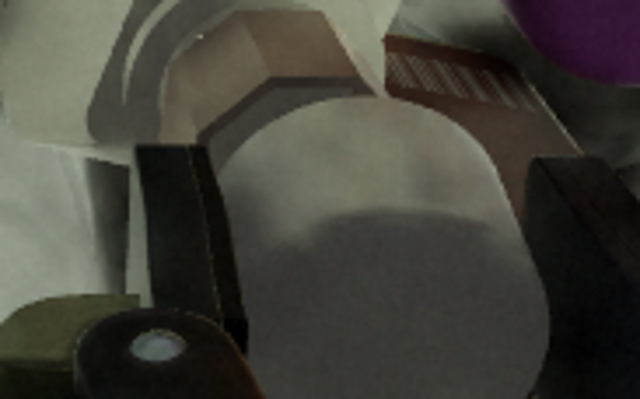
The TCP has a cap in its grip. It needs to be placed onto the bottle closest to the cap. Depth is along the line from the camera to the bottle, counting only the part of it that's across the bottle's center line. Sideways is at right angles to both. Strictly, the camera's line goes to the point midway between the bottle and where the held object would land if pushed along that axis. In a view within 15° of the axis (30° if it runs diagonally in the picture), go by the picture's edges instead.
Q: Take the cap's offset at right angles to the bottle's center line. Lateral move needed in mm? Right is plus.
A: -2.5 mm
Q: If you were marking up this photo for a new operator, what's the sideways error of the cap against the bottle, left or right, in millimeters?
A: Right, 2.5 mm
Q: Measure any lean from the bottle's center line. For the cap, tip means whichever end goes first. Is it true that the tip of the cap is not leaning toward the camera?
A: Yes
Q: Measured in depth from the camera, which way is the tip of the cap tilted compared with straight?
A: Away from the camera
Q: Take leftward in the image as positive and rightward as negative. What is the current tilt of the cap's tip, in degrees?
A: -6.4°
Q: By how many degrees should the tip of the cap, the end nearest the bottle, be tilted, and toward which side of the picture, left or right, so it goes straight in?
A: 6.4° to the left
